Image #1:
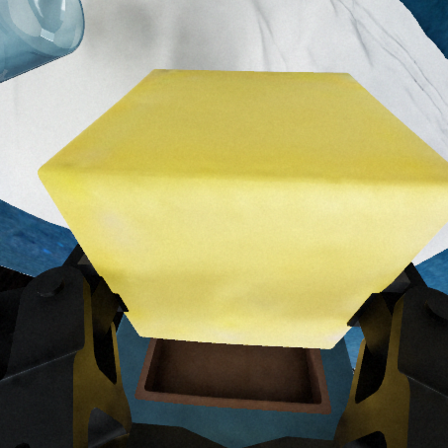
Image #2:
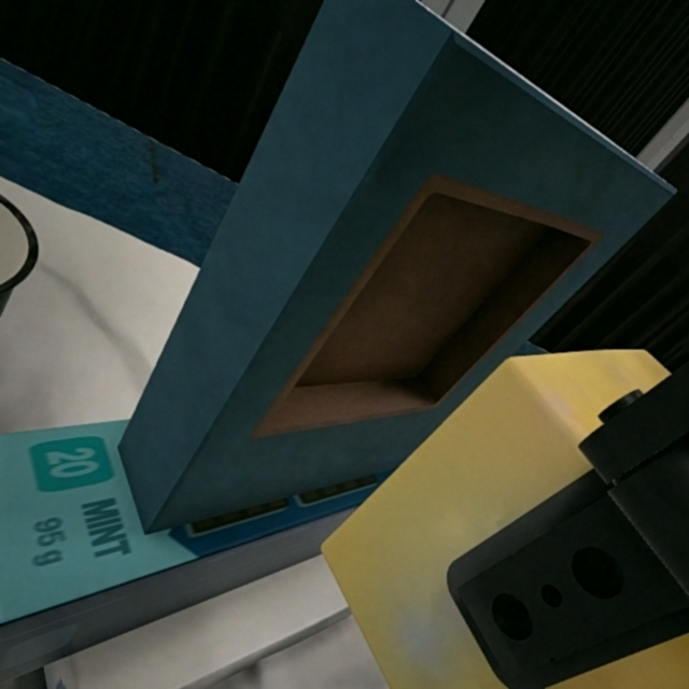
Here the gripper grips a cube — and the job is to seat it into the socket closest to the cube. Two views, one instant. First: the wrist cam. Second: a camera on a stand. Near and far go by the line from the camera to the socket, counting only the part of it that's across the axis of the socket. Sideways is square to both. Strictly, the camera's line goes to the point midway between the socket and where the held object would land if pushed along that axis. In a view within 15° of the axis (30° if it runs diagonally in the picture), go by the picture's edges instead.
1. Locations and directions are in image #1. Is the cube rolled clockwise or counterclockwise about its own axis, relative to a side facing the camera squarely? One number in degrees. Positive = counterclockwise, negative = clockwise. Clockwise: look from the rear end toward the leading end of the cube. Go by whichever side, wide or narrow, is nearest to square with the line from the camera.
1
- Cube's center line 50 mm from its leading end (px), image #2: (635, 642)
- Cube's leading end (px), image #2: (487, 441)
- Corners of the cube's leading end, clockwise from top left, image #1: (177, 214), (302, 219), (333, 352), (138, 338)
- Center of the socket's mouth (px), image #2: (435, 331)
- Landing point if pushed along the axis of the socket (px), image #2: (419, 350)
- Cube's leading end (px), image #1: (237, 267)
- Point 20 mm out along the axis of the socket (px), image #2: (478, 388)
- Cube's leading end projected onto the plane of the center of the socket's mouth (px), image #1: (235, 301)
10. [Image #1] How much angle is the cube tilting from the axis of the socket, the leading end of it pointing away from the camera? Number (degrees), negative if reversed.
0
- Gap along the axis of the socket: 31.4 mm
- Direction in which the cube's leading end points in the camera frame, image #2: [-0.47, -0.73, 0.49]
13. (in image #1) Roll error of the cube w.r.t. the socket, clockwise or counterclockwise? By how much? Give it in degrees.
0°
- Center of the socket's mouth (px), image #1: (235, 314)
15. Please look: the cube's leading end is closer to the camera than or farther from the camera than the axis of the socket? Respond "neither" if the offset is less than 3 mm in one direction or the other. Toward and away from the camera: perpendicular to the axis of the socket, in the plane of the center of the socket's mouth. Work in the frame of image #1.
Farther
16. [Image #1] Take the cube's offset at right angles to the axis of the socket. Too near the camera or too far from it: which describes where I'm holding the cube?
Too far from it.
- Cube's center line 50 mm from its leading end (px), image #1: (242, 172)
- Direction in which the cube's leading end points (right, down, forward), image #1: [0.00, 0.70, 0.71]
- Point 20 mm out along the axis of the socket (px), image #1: (236, 294)
